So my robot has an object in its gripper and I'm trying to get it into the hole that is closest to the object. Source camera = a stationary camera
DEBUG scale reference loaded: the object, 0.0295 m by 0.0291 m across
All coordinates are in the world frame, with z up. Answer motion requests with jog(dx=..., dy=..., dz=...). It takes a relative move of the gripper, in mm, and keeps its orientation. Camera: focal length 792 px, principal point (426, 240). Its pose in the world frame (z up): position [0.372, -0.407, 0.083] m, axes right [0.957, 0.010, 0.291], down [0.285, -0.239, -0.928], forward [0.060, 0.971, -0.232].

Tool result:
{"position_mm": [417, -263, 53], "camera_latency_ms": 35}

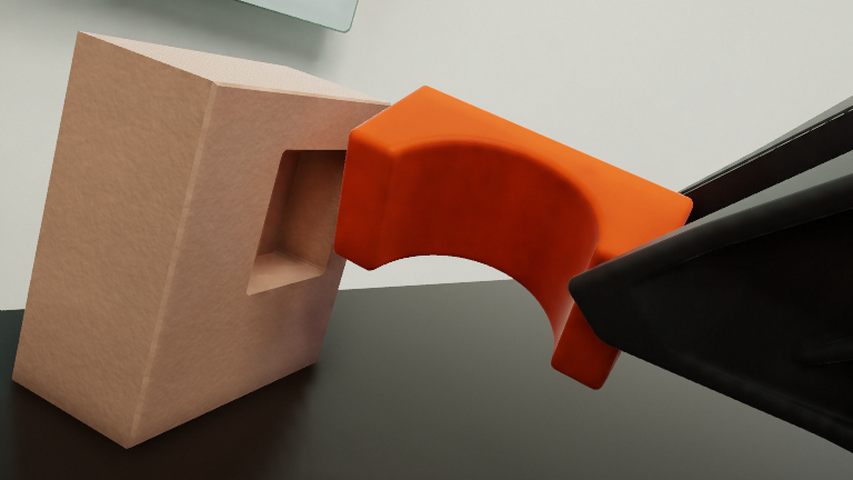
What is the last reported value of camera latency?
35 ms
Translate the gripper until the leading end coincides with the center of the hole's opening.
jog(dx=-11, dy=0, dz=-15)
